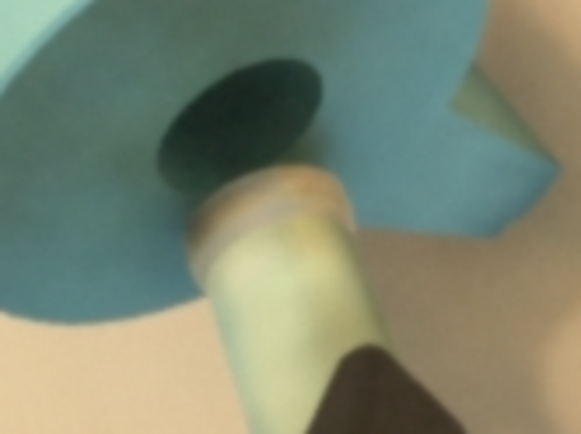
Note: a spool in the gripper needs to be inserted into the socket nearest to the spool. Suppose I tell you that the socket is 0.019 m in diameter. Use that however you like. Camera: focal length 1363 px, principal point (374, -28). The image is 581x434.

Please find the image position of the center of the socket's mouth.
(242, 127)
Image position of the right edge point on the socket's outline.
(320, 75)
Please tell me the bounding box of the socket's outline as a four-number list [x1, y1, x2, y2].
[156, 58, 323, 192]
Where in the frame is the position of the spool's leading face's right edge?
(339, 178)
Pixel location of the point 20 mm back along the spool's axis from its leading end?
(319, 379)
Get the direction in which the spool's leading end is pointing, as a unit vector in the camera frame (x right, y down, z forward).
[-0.33, -0.70, 0.63]
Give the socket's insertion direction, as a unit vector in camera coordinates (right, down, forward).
[-0.52, -0.65, 0.55]
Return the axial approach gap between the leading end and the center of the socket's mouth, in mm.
2.7 mm
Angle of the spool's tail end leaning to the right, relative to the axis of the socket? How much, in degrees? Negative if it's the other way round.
-12
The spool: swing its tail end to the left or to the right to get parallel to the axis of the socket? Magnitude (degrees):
right, 12°
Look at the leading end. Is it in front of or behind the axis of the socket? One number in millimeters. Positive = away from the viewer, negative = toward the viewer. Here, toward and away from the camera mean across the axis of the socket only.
12.5
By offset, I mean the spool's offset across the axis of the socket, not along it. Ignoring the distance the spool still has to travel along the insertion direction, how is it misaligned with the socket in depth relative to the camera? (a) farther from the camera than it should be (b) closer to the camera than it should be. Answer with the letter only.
a
